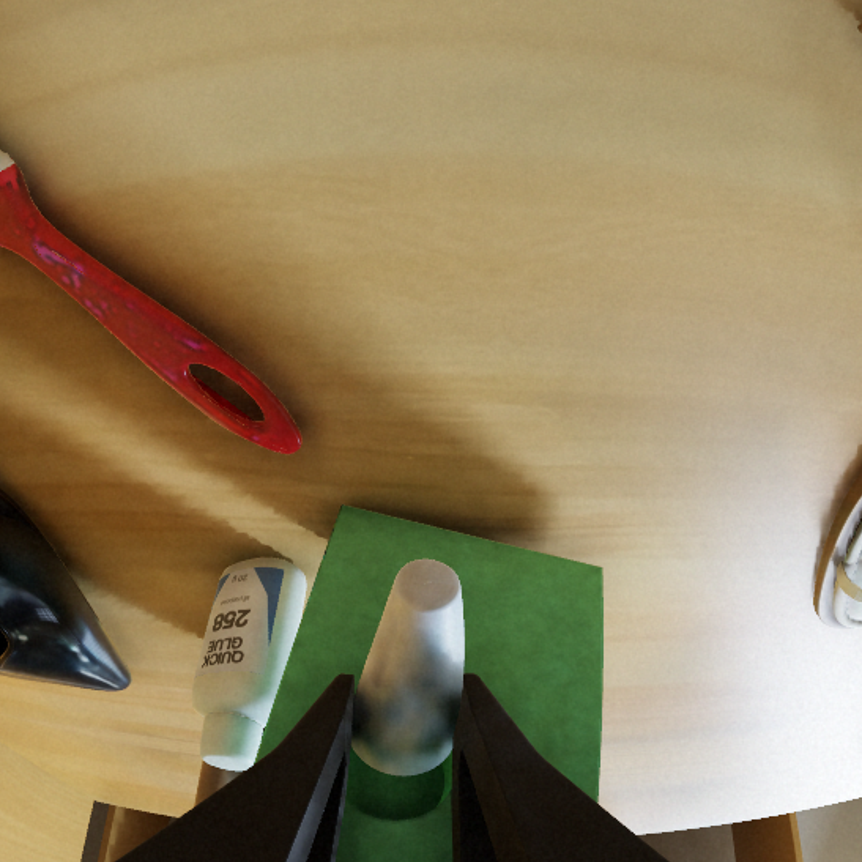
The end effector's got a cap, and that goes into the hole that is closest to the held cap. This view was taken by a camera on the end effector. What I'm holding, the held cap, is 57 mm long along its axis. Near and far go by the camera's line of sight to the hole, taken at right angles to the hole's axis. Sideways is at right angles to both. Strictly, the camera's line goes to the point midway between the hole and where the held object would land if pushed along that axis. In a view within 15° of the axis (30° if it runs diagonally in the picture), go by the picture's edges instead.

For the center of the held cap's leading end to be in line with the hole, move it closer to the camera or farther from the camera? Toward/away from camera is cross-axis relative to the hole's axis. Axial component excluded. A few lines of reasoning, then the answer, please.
Leading end at [401, 728], hole at [393, 761]
Gap along the axis ≈ 9.7 mm
Pushed straight in, it lands at [395, 742]
Its miss has a component of 18.6 px farther from the camera
Scale that way ≈ 4.08 px/mm
Offset = 18.6 / 4.08 = 4.6 mm
Answer: closer

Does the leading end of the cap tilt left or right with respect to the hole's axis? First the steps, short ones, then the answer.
Leading end at [401, 728]
50 mm back along its center line: [423, 607]
If it were straight, that would be at [449, 611]
The difference has a component of 25.1 px left
At about 6.99 px/mm, that's 25.1 / 6.99 = 3.6 mm
Its rear end leans asin(3.6 / 50) = 4° that way, so its leading end points right
Answer: right
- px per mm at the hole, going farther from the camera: 4.1
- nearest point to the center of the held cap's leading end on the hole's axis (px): [399, 749]
